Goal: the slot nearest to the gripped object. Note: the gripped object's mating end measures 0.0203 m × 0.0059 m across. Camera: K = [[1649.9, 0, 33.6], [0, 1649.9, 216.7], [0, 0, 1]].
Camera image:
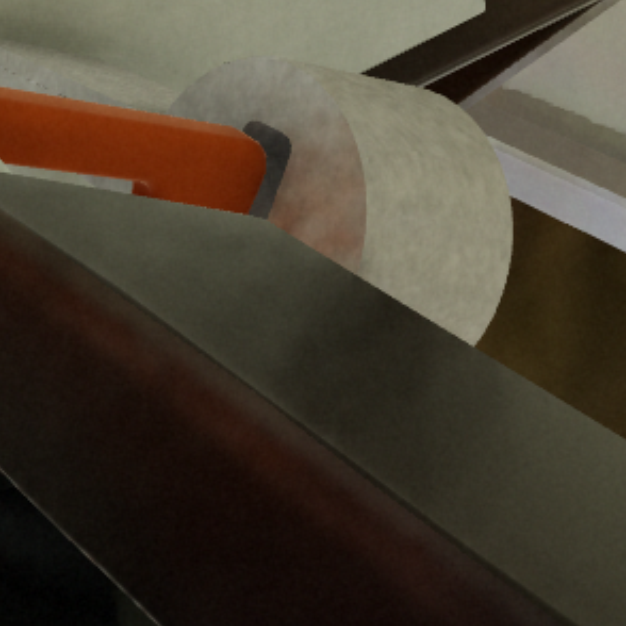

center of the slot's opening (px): (238, 221)
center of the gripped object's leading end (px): (230, 218)
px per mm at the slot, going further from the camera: 6.4
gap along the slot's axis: 1 mm
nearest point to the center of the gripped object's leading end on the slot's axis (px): (230, 220)
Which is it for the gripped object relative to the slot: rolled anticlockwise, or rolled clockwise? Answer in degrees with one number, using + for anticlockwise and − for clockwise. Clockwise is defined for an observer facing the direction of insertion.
-5
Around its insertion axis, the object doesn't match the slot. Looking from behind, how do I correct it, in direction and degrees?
Counter-clockwise by 5°
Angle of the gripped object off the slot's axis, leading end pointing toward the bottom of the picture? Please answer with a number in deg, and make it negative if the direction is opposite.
-1
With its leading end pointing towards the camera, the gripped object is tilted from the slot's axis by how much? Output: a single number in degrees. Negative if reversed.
-3
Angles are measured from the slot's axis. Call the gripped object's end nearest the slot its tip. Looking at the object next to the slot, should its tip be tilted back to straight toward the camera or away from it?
Its tip should be tilted back toward the camera.
